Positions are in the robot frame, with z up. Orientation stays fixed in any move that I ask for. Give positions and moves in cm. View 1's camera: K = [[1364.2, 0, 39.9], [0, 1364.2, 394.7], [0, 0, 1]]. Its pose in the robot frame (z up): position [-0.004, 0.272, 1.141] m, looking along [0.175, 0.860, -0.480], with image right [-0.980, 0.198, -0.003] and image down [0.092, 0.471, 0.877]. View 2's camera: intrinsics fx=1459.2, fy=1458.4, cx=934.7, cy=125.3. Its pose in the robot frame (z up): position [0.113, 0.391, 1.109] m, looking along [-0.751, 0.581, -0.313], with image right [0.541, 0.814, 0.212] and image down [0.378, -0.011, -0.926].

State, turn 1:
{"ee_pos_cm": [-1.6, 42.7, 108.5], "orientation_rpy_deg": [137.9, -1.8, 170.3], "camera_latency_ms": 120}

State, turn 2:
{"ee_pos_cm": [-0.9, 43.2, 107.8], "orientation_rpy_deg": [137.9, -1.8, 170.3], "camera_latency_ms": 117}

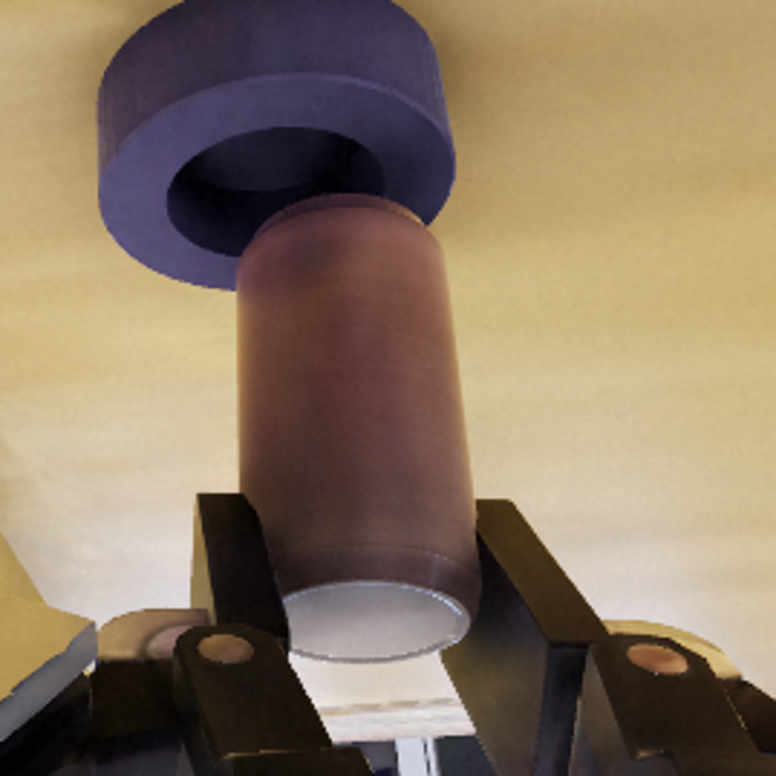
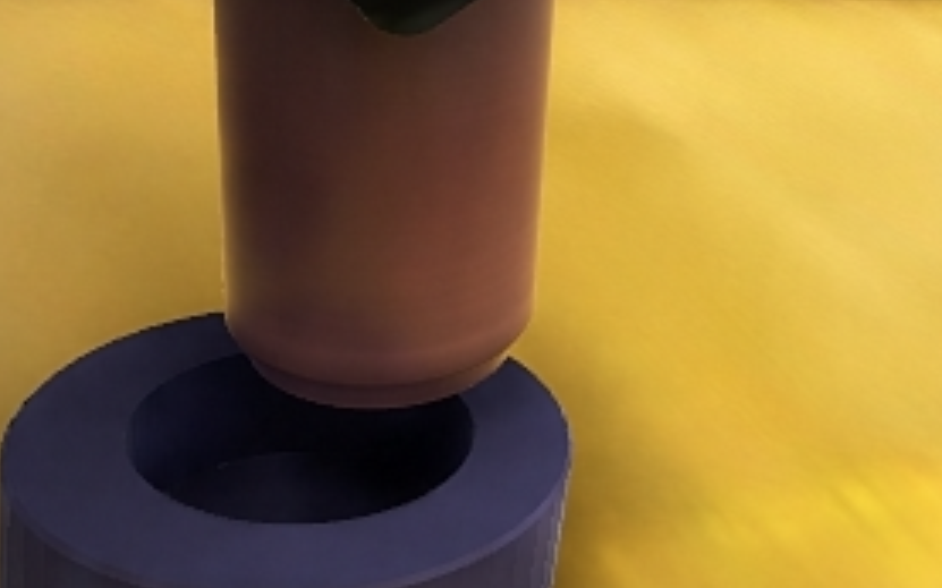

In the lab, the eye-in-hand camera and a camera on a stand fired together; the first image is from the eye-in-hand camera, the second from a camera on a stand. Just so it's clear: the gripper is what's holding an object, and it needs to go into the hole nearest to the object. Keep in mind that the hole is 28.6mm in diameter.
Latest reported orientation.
[137.9, -1.8, 170.3]
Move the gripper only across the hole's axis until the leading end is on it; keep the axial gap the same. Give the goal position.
[-0.1, 42.4, 107.8]
